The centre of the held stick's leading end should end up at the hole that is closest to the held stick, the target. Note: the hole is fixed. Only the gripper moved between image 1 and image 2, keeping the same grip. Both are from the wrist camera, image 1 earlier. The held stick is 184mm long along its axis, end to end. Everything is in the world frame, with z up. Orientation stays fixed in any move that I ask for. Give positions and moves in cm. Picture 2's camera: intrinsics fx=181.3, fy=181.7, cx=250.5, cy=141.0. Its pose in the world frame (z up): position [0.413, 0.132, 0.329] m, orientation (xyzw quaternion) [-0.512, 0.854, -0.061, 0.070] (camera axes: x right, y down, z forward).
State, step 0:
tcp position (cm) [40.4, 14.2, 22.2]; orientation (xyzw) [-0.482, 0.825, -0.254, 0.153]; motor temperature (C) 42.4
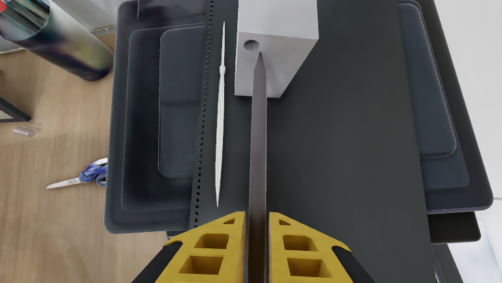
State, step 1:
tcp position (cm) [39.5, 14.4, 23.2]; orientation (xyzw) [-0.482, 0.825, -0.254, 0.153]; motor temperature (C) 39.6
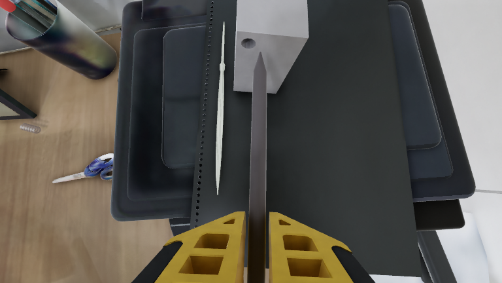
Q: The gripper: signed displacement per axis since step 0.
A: [-0.9, 0.2, 1.0]

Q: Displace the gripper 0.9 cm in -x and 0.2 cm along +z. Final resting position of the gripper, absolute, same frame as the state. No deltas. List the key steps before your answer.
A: Now at [39.5, 14.4, 23.2]
Move by [-0.9, 0.0, 0.2]
x: 39.5 - 0.9 = 38.6
y: 14.4 + 0.0 = 14.4
z: 23.2 + 0.2 = 23.4
=> [38.6, 14.4, 23.4]
